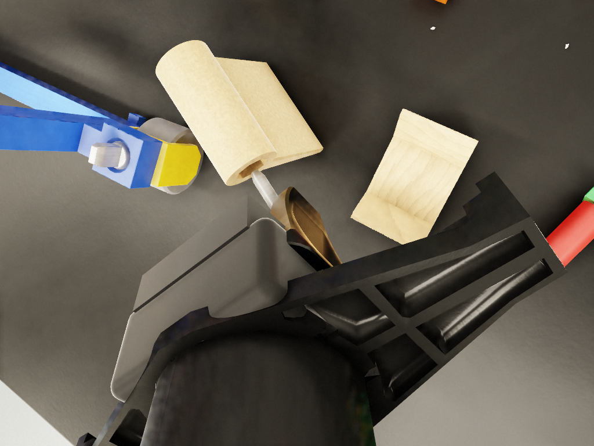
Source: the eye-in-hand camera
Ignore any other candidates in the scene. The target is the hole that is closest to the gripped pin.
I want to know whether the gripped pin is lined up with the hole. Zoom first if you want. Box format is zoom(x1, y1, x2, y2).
zoom(210, 110, 310, 210)
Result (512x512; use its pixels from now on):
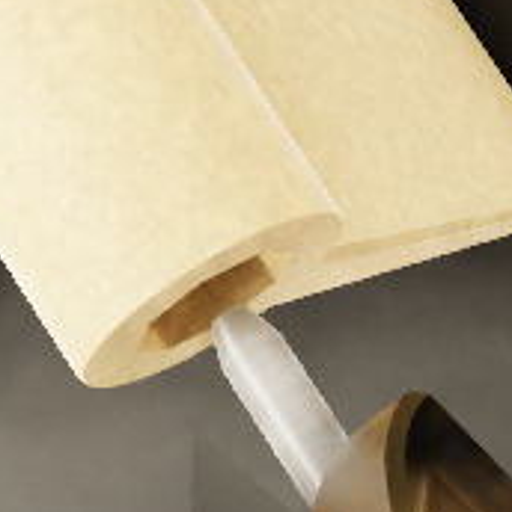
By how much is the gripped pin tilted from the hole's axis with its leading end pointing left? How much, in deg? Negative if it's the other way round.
0
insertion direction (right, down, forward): [-0.54, -0.84, 0.09]
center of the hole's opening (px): (214, 302)
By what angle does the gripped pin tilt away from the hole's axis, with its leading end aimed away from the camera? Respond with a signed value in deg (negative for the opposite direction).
1
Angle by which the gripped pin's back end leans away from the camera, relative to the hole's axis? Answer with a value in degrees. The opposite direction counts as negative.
-1
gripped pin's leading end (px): (227, 314)
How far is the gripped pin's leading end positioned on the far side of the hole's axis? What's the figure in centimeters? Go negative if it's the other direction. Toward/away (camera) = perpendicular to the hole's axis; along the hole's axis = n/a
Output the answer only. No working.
-0.29
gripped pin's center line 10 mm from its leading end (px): (288, 409)
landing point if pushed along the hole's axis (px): (213, 293)
